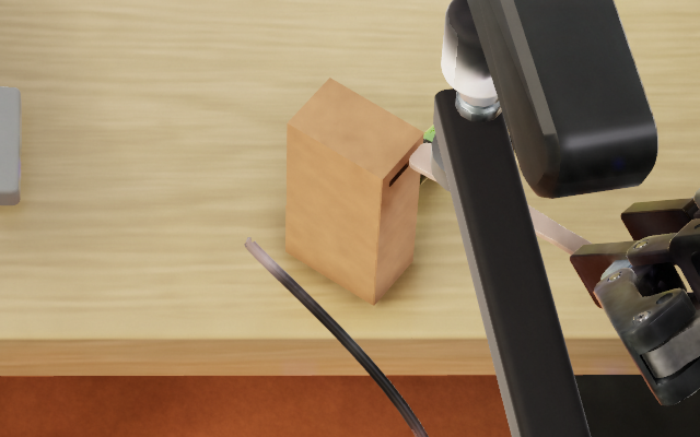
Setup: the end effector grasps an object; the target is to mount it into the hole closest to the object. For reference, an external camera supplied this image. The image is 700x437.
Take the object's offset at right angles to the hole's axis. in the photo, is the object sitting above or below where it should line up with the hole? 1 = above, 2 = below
1
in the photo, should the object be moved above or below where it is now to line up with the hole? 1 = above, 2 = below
2
